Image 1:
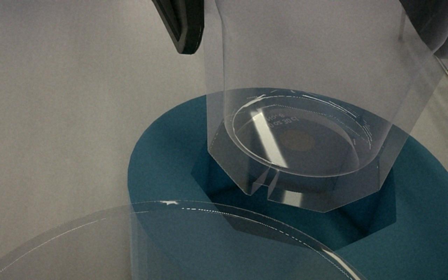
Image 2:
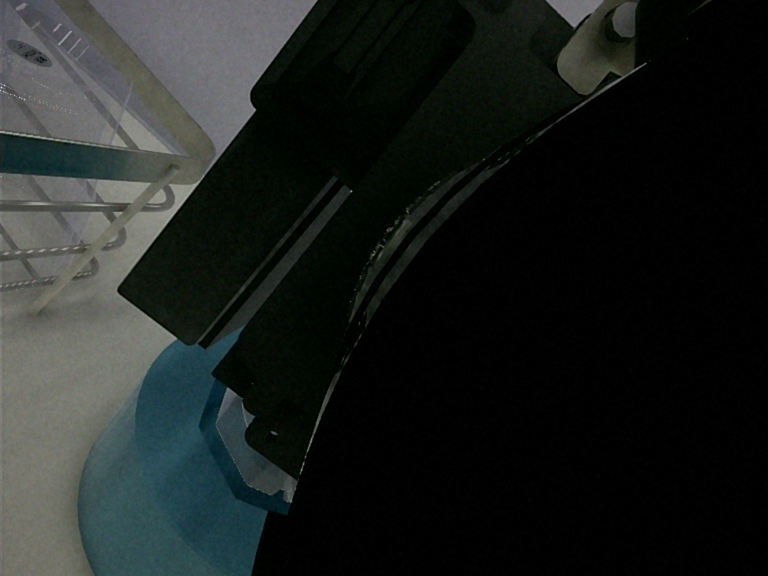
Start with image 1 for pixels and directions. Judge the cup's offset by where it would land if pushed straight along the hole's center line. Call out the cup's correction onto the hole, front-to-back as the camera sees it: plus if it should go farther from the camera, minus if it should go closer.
-3.8 mm

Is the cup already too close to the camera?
No

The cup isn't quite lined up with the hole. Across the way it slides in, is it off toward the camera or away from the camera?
away

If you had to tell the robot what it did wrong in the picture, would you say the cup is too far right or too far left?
I'd say it's too far left.
